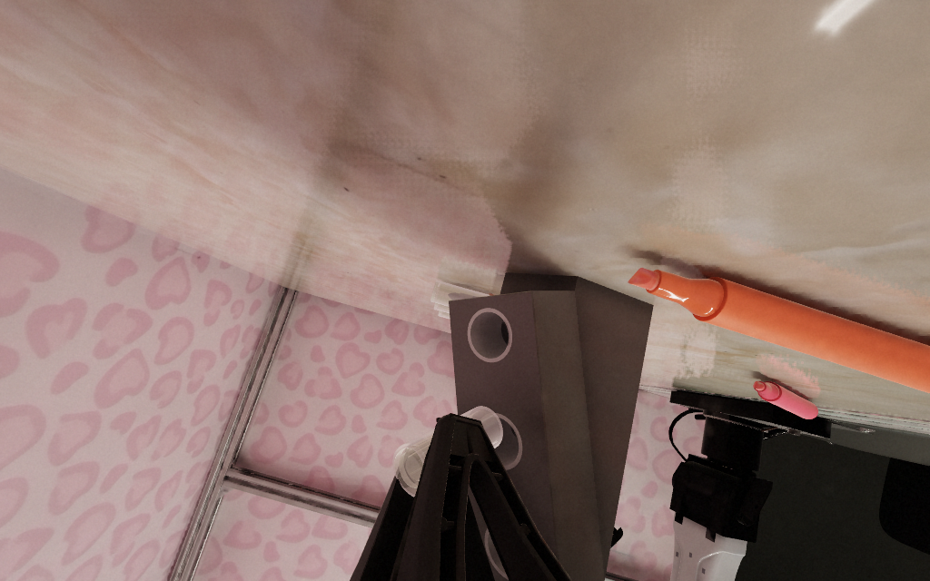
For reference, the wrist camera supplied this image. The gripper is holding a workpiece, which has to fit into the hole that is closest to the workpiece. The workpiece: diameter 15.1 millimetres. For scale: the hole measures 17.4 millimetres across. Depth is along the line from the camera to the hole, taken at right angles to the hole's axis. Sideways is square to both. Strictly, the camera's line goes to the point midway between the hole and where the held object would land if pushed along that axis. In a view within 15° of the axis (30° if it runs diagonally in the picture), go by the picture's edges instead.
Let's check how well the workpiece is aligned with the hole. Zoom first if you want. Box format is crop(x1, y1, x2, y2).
crop(390, 330, 550, 490)
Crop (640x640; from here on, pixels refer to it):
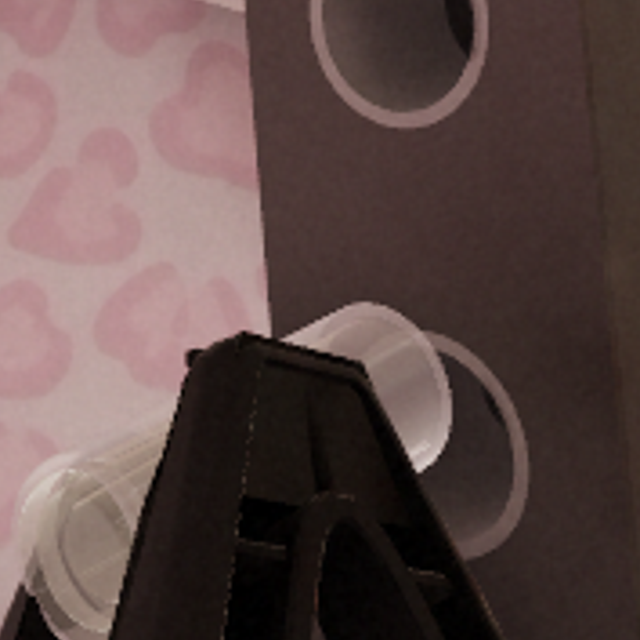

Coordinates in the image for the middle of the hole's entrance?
(431, 443)

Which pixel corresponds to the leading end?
(380, 387)

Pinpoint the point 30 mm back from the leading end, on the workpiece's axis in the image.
(146, 523)

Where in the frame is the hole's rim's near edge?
(499, 408)

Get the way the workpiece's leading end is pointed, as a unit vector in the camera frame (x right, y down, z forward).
[0.62, -0.04, 0.78]

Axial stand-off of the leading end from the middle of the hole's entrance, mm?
6 mm

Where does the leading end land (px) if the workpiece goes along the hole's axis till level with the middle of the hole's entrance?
(418, 369)

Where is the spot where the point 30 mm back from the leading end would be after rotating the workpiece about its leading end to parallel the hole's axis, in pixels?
(145, 505)

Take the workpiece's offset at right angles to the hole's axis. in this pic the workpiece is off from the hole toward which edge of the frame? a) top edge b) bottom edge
a

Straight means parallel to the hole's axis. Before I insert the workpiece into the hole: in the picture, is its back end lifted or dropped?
Dropped

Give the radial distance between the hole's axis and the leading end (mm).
7 mm

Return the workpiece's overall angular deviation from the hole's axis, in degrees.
2.5 degrees
